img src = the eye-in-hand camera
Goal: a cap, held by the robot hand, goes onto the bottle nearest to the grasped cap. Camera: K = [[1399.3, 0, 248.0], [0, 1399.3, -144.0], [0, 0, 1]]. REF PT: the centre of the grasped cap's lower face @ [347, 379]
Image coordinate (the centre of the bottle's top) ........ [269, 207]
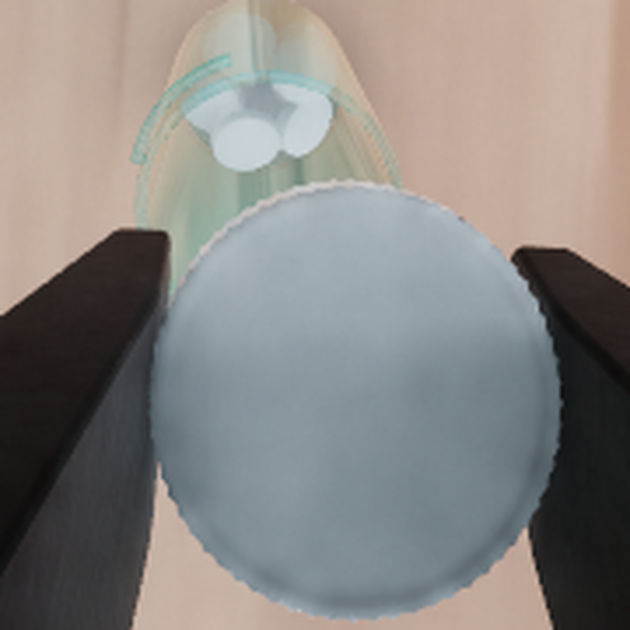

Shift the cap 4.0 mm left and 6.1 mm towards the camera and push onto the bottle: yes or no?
No. Swing the cap's tail end 11 degrees away from the camera, pivoting on its leading end. Then make that move, and push it straight on.
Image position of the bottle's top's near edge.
[251, 72]
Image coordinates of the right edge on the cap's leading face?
[540, 351]
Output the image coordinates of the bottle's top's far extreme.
[288, 341]
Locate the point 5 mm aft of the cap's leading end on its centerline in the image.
[353, 394]
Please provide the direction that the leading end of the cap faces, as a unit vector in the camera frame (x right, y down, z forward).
[-0.01, 0.18, 0.98]
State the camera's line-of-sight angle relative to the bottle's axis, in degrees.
15 degrees
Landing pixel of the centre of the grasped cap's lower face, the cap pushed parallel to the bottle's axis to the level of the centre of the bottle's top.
[326, 271]
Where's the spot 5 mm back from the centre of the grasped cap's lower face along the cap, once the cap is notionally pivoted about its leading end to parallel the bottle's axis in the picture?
[353, 409]
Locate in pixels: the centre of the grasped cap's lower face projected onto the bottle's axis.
[276, 299]
